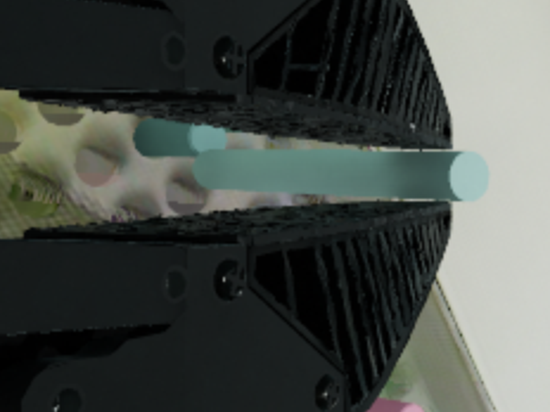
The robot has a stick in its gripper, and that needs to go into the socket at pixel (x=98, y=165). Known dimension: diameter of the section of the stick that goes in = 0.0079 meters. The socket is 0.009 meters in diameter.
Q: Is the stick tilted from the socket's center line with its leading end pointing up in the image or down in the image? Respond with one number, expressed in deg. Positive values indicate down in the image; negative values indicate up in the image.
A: 0.0
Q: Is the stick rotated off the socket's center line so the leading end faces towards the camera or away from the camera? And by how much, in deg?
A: 0.9° towards
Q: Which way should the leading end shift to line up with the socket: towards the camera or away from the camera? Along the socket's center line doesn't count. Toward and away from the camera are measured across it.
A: Towards
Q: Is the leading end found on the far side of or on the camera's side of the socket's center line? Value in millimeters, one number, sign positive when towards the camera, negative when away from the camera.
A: -7.3
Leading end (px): [211, 169]
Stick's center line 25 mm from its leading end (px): [293, 171]
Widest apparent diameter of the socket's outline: 48 px
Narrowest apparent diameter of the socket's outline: 43 px
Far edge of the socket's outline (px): [122, 166]
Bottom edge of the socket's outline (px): [98, 187]
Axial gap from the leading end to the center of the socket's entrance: 25.7 mm
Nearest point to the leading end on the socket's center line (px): [173, 167]
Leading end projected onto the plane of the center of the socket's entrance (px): [136, 167]
